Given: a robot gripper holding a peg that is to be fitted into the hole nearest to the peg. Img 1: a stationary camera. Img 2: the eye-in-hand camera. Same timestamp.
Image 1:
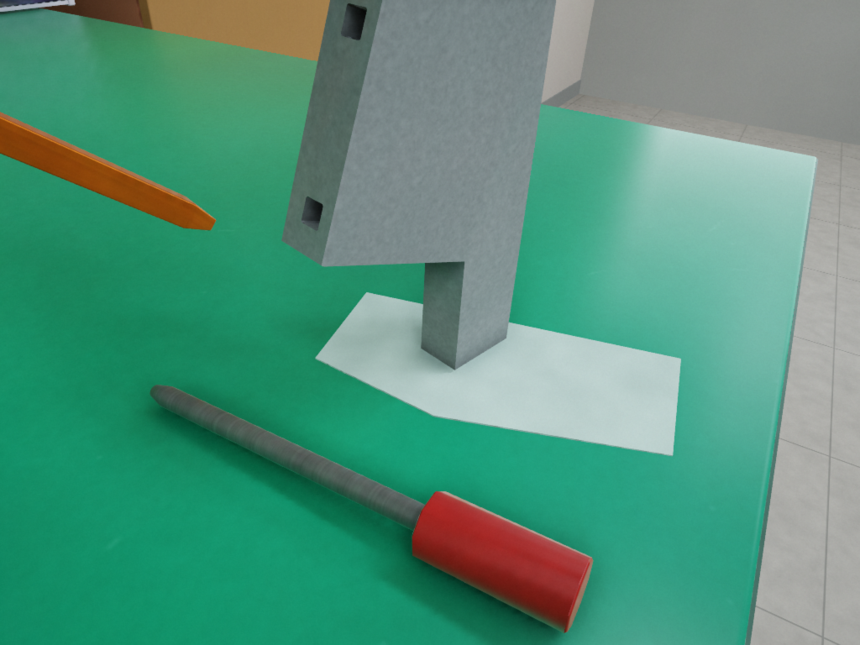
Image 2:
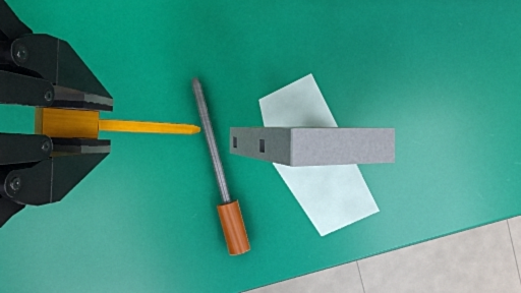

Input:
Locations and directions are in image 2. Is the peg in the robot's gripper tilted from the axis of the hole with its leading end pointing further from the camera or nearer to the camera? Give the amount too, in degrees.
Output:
20° further
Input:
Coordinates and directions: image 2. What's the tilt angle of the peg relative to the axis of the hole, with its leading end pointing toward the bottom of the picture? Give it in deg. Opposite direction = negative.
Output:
2
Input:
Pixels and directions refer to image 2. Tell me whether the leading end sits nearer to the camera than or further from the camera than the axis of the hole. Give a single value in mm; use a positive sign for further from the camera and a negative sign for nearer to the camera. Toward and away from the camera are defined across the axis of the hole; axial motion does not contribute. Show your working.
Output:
Image 2: leading end at (199, 129), hole at (235, 142)
Image 1: leading end at (211, 223), hole at (312, 213)
Let g be the gap along the axis, d the offset away from image 2's camera, and s the offset downward in image 2
s ≈ -7.0 mm
In image 2 it looks 18.7 mm out along the axis: 0.95 g + 0.32 d + 0.01 s = 18.7
In image 1 it looks 2.8 mm across the axis (down is positive): 0.96 d + 0.27 s = 2.8
Solving: g = 18.1 mm, d = 4.9 mm
=> 4.9
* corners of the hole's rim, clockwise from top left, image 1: (306, 195), (323, 204), (317, 231), (300, 222)
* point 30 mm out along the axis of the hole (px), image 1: (172, 207)
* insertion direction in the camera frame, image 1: [0.65, -0.10, 0.76]
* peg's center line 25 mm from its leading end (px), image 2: (155, 127)
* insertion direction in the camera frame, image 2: [0.92, -0.02, 0.38]
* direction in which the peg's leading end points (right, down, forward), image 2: [0.74, 0.01, 0.67]
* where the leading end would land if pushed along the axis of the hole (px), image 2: (231, 129)
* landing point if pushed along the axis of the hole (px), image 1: (288, 225)
